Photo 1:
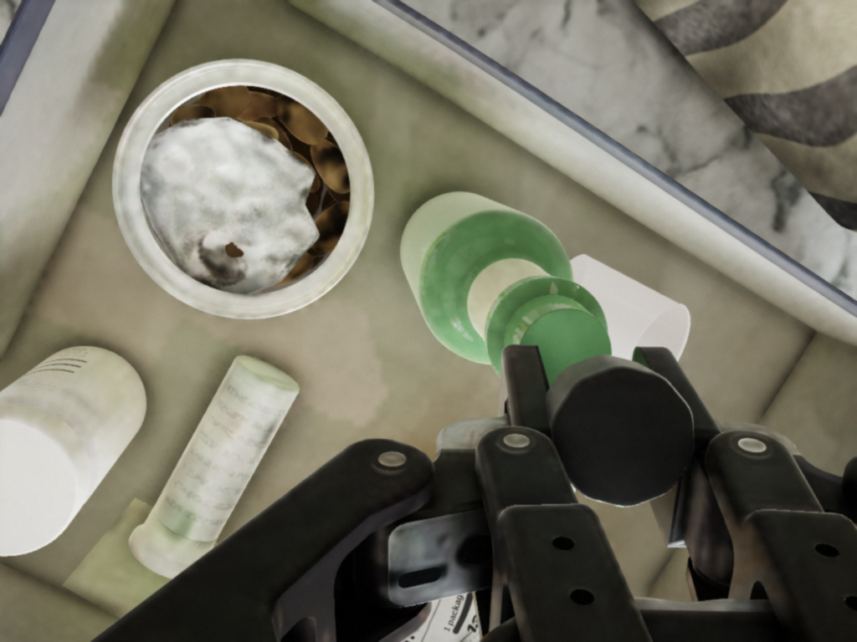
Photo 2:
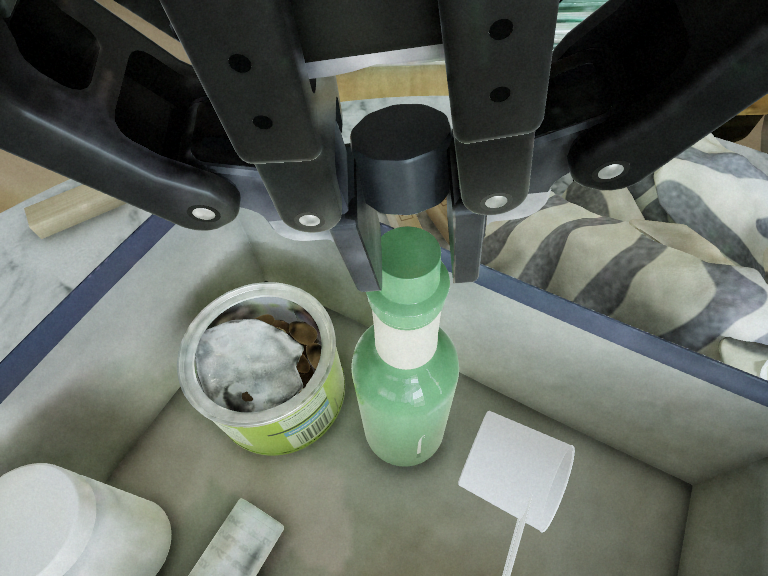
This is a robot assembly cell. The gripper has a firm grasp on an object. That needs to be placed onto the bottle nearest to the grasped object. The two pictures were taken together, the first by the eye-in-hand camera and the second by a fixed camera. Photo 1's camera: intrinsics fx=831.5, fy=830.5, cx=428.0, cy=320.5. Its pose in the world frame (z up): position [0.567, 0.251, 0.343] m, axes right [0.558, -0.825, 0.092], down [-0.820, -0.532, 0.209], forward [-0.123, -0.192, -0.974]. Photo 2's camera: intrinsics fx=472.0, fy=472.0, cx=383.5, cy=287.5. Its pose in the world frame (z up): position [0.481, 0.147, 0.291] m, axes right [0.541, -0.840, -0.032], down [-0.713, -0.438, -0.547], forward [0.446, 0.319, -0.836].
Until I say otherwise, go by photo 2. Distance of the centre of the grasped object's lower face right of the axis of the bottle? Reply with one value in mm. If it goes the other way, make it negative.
-0.5

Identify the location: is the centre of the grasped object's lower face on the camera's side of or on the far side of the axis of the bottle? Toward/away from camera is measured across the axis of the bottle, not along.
Camera's side

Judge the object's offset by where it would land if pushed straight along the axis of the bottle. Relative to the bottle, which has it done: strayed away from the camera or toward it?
toward

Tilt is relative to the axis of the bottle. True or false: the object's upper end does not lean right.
true

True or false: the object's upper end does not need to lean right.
false

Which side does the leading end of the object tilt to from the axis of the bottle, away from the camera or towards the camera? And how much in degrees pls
Towards, 6 deg

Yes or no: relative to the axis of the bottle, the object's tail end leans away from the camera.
Yes
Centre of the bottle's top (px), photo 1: (565, 355)
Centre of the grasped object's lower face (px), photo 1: (605, 418)
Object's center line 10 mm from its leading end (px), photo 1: (616, 432)
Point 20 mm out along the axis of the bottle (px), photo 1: (592, 382)
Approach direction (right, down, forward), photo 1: [-0.09, -0.21, 0.97]
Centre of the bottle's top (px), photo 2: (407, 251)
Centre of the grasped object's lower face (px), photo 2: (406, 184)
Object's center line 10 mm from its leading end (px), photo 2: (401, 149)
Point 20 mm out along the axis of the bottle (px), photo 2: (408, 205)
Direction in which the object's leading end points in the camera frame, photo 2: [0.15, 0.63, 0.76]
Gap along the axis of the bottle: 30.7 mm
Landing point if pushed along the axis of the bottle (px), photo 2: (405, 260)
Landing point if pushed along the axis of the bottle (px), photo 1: (561, 371)

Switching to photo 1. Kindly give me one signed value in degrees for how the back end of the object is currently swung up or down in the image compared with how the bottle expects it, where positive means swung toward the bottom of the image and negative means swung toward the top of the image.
-6°
